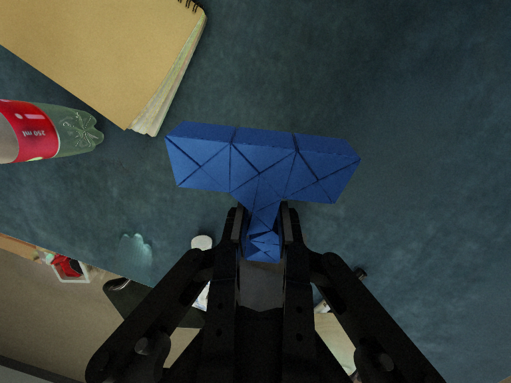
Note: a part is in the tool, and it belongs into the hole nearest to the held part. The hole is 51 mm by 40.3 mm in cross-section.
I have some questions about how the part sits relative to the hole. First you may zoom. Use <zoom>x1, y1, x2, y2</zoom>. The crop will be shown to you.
<zoom>180, 70, 400, 290</zoom>
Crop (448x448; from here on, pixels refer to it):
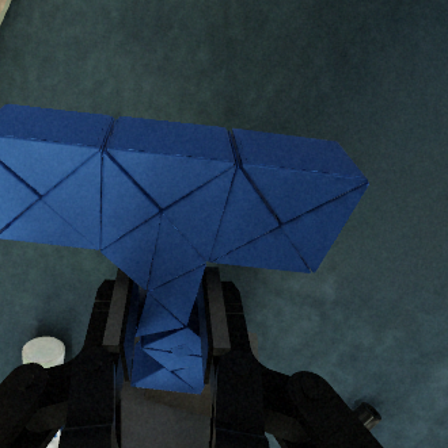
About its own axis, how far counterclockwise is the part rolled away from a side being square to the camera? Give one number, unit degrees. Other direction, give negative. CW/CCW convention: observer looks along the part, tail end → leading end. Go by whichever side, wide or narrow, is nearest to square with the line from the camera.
10
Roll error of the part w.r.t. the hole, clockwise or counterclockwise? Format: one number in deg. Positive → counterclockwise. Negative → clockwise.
8
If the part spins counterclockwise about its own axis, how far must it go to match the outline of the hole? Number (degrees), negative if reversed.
-8
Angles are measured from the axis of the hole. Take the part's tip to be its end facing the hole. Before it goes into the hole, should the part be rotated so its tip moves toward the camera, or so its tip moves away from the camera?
It should be rotated so its tip moves toward the camera.
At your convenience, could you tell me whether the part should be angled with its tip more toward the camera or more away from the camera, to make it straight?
Toward
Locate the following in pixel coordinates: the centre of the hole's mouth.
[189, 366]
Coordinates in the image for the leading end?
[169, 348]
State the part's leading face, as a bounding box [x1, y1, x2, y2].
[133, 310, 202, 395]
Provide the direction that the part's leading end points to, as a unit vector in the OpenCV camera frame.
[-0.09, 0.75, 0.66]
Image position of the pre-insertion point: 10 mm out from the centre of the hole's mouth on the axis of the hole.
[193, 354]
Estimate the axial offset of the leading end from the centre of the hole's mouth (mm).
12.1 mm
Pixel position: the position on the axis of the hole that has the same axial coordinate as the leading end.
[194, 352]
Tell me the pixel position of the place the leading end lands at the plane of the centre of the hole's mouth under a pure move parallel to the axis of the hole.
[165, 363]
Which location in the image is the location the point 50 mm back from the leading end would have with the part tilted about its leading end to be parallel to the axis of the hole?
[187, 276]
